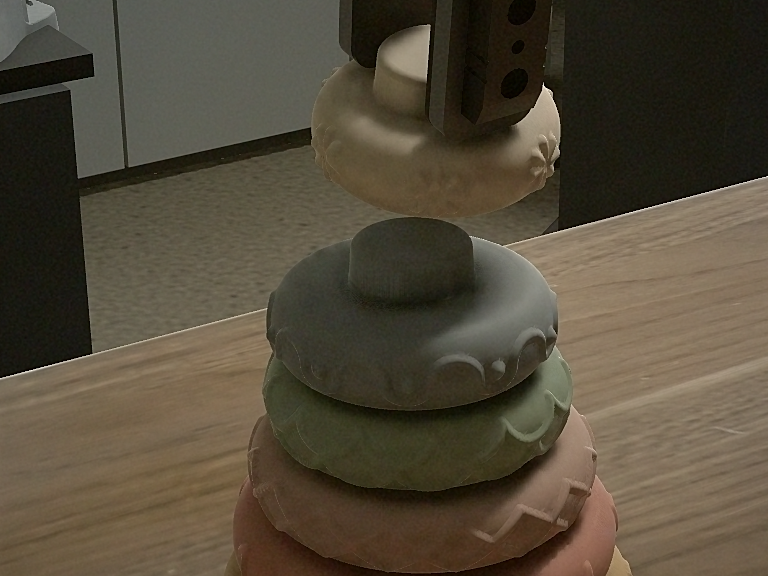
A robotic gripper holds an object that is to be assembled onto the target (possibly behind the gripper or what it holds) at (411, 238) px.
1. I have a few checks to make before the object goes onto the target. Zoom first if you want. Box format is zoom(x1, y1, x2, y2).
zoom(270, 0, 660, 390)
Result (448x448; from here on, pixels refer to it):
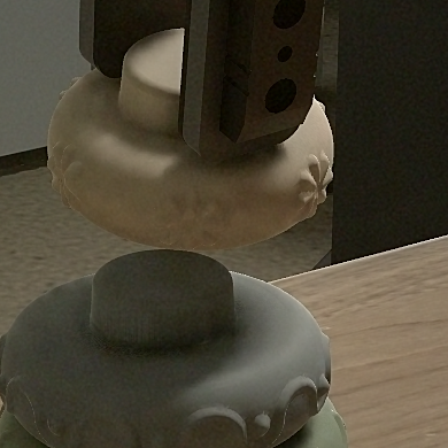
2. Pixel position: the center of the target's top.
[162, 273]
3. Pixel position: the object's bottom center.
[188, 186]
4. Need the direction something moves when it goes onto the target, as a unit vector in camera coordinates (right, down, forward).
[0.01, 0.90, 0.43]
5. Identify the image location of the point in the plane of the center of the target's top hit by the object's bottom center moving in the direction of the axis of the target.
[187, 246]
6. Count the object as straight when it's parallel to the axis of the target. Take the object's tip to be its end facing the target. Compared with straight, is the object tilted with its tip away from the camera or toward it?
It's tilted with its tip away from the camera.
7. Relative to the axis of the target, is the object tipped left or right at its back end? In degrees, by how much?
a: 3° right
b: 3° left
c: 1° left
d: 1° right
a
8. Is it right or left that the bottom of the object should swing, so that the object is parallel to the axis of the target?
right
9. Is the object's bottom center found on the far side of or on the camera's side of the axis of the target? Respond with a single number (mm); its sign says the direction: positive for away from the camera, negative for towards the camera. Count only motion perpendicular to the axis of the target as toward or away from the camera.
+12.3
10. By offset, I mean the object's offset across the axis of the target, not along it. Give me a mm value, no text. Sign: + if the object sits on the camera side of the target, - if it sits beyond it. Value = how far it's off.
-12.3
